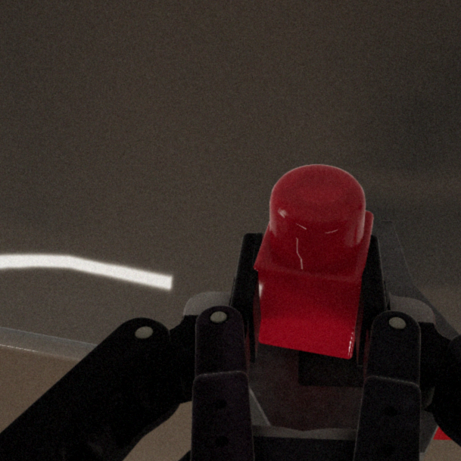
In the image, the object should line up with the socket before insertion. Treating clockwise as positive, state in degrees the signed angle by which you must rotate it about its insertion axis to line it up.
-10°
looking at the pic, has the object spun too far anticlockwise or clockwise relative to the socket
clockwise
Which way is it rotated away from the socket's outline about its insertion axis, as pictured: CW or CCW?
CW
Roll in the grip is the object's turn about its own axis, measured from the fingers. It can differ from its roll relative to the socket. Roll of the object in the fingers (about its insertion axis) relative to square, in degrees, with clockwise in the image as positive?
10°
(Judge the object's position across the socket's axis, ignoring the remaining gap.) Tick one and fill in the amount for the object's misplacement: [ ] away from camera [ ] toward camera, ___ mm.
Away from camera, 1 mm
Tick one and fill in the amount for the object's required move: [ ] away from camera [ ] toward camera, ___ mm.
Toward camera, 1 mm
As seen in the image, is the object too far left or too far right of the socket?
Too far left
